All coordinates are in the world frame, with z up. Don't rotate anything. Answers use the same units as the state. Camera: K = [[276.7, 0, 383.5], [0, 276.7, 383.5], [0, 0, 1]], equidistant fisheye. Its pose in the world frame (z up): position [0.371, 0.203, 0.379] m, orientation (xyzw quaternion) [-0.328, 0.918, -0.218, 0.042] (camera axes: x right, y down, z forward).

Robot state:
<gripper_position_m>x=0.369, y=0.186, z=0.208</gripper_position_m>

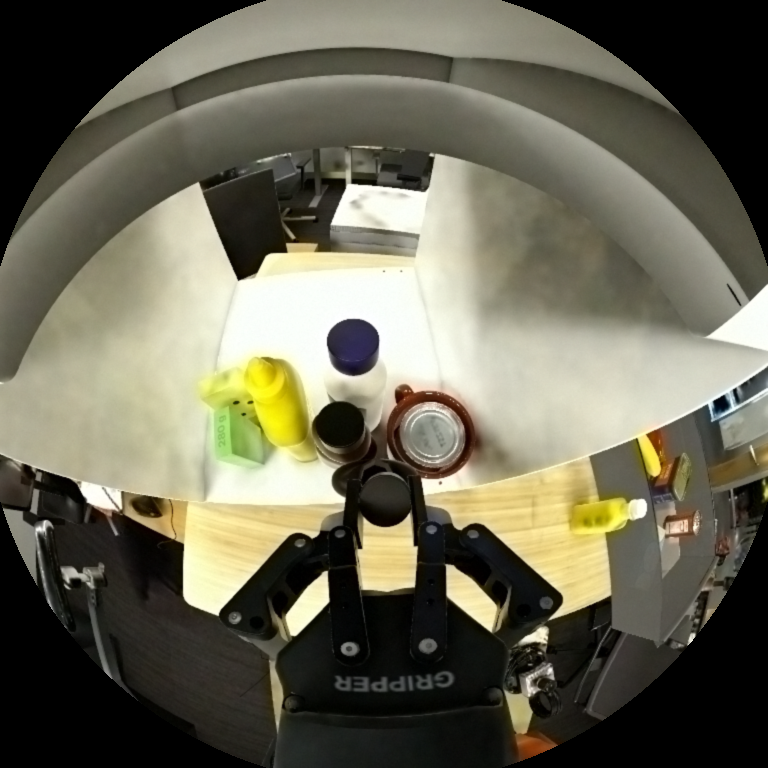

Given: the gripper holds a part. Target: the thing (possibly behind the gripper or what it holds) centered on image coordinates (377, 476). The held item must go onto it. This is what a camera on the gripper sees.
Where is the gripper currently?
x=0.369, y=0.186, z=0.208

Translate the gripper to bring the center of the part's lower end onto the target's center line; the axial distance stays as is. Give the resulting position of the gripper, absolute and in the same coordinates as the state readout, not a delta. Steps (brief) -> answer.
Now at x=0.369, y=0.186, z=0.208
Move by x=0.012, y=-0.007, z=0.000
x: 0.369 + 0.012 = 0.381
y: 0.186 - 0.007 = 0.179
z: 0.208 + 0.000 = 0.208
Answer: x=0.381, y=0.179, z=0.208
